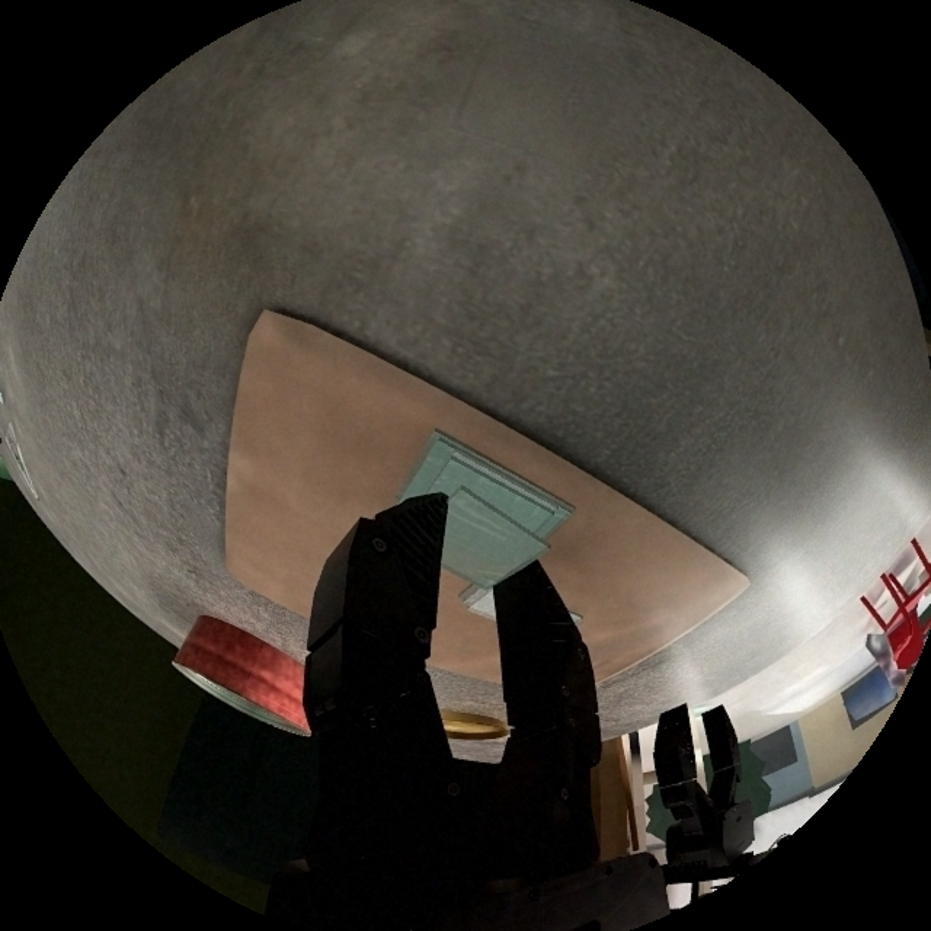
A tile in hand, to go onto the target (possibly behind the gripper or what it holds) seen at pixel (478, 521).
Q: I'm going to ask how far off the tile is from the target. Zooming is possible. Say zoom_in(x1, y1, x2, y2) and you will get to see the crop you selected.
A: zoom_in(350, 450, 600, 700)
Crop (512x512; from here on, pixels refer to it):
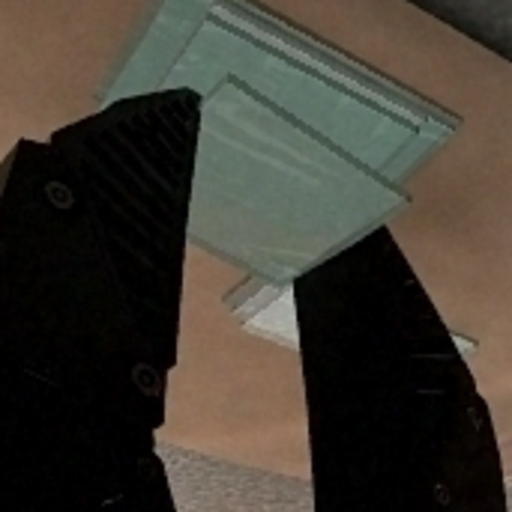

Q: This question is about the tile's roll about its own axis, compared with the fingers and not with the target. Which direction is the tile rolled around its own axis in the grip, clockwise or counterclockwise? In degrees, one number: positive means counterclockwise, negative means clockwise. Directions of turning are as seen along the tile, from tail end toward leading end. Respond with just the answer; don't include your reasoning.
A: +2

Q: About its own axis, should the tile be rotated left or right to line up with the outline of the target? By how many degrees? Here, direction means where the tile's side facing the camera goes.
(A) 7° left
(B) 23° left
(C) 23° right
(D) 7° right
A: A

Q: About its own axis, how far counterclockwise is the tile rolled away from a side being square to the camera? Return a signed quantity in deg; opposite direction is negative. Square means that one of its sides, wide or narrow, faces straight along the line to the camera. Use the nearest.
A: -35

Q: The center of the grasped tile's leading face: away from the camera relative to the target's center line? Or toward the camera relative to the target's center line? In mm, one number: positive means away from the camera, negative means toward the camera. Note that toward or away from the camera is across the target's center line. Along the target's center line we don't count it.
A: +6.4

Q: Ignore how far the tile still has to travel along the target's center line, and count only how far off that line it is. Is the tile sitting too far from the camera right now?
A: Yes

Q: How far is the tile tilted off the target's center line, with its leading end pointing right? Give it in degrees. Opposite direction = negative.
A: 0
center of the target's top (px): (263,146)
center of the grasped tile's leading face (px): (258,192)
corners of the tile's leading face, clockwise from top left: (111,186), (229,71), (411,194), (280,281)
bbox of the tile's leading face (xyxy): [111, 71, 411, 281]
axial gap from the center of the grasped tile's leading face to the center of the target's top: 8.2 mm
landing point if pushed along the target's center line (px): (261,166)
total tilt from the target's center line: 0°
